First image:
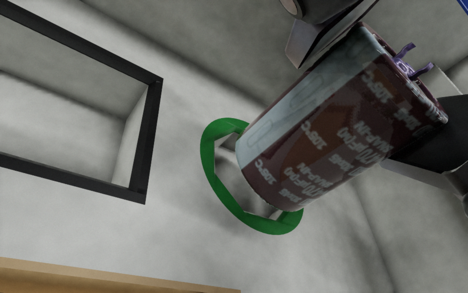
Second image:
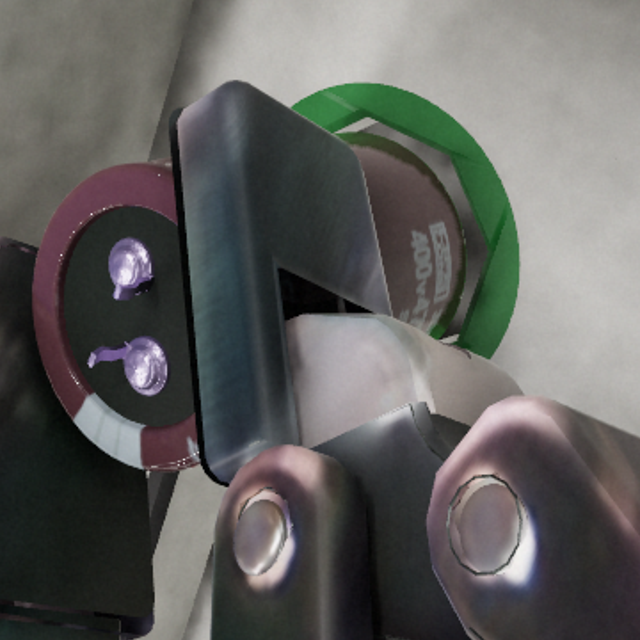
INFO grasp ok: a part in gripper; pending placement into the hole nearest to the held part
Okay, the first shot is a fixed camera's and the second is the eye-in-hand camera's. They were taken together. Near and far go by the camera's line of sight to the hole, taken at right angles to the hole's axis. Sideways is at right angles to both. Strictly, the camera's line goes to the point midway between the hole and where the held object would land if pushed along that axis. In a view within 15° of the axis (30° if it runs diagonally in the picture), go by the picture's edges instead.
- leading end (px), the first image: [270, 169]
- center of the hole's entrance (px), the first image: [256, 170]
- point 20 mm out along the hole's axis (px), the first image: [300, 136]
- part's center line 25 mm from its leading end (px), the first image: [332, 122]
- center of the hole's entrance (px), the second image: [367, 242]
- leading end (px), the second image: [365, 246]
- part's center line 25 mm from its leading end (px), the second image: [256, 279]
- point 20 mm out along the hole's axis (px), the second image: [287, 270]
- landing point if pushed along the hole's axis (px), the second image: [383, 240]
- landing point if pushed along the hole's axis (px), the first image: [260, 177]

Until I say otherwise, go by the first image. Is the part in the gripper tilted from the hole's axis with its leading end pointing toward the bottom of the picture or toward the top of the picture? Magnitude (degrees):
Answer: 0°

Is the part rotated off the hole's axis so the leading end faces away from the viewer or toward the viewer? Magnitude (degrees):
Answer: 1° toward

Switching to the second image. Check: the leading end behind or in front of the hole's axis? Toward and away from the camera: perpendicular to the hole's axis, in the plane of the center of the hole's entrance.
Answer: in front

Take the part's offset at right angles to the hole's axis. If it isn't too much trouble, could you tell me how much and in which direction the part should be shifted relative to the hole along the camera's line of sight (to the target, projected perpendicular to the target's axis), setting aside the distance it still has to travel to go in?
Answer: 2.6 mm away from the camera
